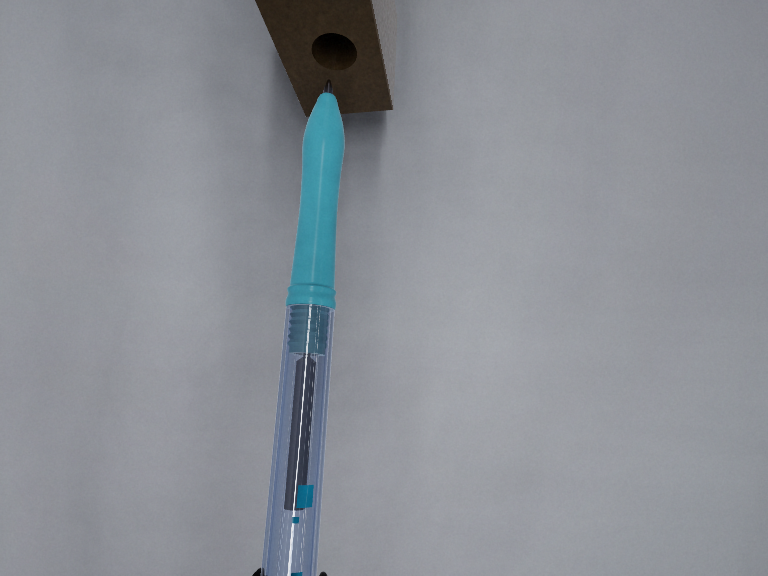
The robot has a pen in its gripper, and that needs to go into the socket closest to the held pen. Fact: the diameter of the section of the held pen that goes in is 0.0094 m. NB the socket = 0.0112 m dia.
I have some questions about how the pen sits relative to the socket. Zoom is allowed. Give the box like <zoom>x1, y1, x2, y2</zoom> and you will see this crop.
<zoom>230, 0, 450, 220</zoom>
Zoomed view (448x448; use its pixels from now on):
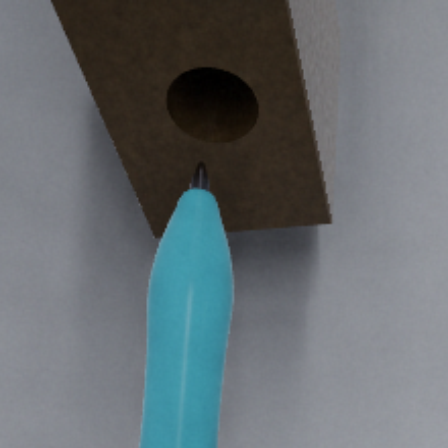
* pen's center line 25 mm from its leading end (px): (185, 360)
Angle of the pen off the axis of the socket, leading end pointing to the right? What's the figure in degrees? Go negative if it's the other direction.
-1
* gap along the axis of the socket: 10.8 mm
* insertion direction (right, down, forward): [0.04, -0.93, 0.37]
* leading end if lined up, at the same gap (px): (205, 175)
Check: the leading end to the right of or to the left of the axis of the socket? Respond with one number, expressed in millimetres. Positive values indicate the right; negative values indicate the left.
-0.6
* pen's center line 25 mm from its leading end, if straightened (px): (182, 342)
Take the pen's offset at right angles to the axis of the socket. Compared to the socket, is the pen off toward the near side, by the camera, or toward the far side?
Toward the near side, 2.1 mm.
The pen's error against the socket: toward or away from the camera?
Toward
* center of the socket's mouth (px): (212, 106)
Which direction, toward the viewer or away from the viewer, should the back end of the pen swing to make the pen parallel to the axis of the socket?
toward
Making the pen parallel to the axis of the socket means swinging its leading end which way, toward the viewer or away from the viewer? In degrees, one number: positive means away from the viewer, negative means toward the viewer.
9
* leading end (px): (201, 161)
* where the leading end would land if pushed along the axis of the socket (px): (209, 92)
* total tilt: 9°
